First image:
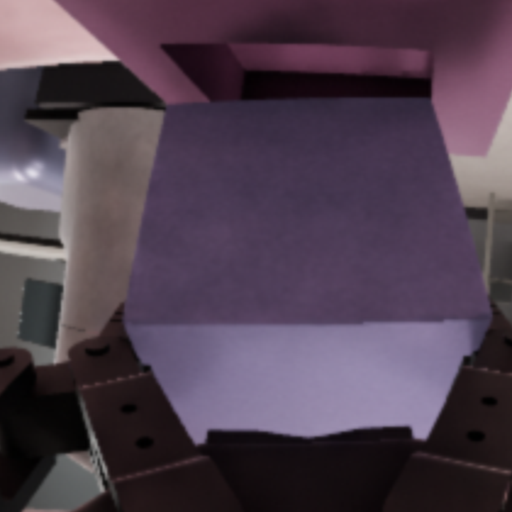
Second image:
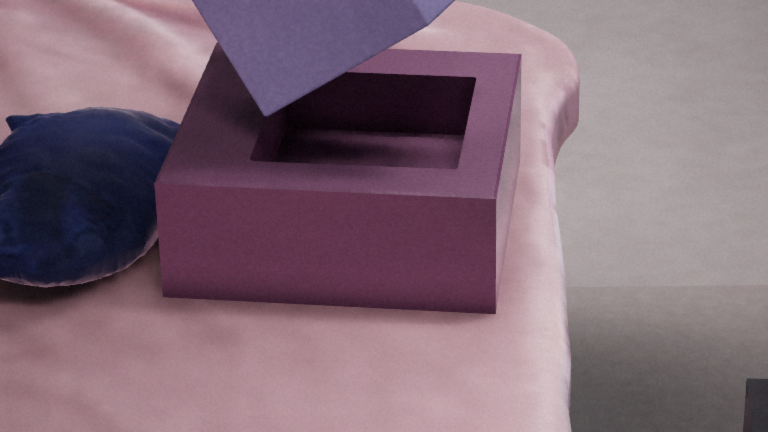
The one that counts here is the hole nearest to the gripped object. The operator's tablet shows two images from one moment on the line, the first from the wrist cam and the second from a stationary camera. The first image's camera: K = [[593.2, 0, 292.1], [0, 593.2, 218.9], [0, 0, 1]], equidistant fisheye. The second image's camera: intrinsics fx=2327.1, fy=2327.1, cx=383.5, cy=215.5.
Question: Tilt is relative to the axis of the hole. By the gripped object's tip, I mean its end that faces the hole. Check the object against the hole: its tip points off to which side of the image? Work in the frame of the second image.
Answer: Right
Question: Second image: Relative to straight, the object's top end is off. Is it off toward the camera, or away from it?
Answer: away
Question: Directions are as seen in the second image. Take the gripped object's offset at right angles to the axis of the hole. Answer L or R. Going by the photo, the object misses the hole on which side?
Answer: R
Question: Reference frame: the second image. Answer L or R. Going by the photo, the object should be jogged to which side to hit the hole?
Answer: L
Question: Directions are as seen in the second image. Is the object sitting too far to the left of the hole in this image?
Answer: No
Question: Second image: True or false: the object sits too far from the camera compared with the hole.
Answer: False
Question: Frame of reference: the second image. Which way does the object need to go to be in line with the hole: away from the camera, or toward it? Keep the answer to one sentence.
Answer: It needs to go away from the camera.
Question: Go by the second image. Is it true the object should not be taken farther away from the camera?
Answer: No
